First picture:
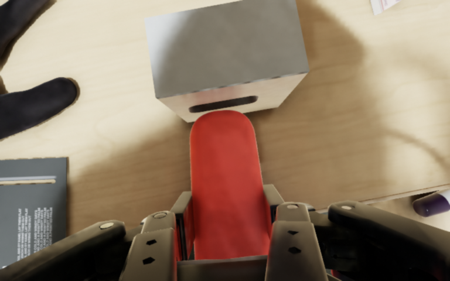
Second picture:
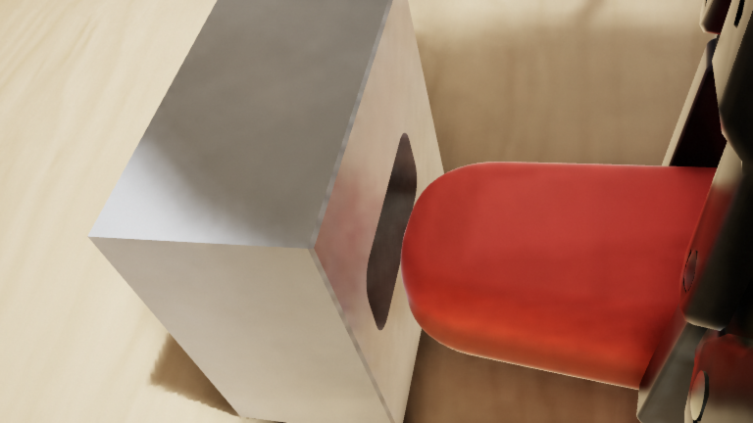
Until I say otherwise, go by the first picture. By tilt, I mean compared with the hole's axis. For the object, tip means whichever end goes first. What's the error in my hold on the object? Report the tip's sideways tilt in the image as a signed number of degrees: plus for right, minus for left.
4.0°
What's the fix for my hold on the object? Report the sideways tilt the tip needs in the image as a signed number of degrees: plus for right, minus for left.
-4.0°
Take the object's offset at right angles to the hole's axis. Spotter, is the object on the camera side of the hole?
No
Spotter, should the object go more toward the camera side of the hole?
Yes
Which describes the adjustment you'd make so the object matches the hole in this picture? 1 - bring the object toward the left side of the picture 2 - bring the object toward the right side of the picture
2
